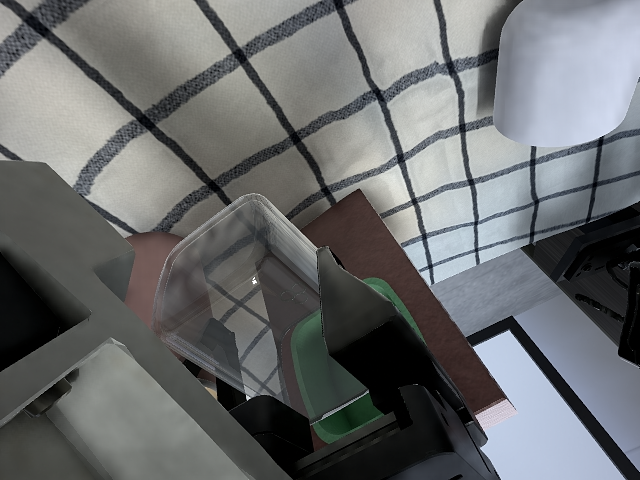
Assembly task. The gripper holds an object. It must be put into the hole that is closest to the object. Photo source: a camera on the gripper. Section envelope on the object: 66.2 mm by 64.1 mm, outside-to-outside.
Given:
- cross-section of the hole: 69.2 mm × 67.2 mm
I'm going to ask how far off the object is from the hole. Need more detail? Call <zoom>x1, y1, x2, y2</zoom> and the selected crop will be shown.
<zoom>150, 120, 510, 480</zoom>
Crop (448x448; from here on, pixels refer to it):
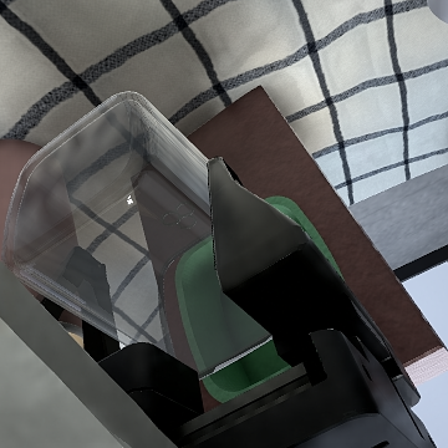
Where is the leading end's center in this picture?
(222, 287)
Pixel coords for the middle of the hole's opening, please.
(252, 290)
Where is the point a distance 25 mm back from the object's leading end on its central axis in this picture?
(190, 261)
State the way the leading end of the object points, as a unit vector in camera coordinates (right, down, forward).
[0.54, 0.61, 0.59]
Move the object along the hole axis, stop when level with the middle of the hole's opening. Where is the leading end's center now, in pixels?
(232, 292)
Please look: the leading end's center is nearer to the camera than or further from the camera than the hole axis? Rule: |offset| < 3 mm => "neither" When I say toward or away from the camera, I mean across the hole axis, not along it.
further
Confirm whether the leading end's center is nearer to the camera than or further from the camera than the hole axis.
further
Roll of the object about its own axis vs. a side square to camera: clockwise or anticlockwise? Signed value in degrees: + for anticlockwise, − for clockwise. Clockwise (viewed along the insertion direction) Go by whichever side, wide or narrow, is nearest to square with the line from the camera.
-29
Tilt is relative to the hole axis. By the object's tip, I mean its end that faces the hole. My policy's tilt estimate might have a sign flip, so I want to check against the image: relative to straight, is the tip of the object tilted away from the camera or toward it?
The tip is tilted toward the camera.
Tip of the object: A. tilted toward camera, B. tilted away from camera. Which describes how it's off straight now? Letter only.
A
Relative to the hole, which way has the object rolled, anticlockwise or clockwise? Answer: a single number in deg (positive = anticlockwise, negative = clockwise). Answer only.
+1
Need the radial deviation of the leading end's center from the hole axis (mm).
10.1
